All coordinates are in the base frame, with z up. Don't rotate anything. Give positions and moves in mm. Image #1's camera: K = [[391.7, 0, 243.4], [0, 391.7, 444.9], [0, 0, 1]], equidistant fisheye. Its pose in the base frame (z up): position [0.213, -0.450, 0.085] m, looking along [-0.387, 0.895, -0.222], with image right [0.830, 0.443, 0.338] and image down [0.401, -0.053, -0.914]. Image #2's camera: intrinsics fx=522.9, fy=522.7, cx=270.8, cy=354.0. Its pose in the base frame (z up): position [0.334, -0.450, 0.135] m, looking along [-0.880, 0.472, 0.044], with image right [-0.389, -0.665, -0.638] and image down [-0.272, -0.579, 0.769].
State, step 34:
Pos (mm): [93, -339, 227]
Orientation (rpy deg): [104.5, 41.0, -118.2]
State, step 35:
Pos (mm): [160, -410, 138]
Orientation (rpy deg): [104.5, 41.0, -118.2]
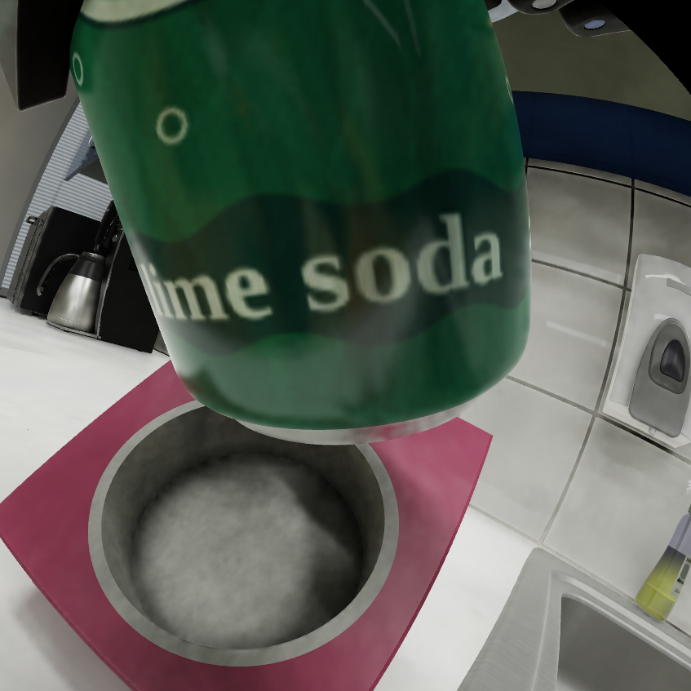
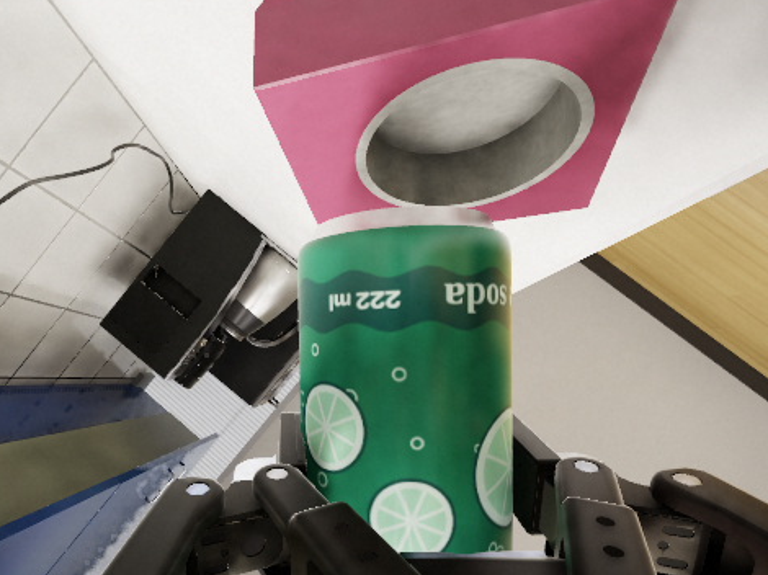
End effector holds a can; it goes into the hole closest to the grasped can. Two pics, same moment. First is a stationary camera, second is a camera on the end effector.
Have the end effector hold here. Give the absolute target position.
[160, -410, 138]

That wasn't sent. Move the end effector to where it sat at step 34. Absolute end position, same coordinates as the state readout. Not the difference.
[93, -339, 227]
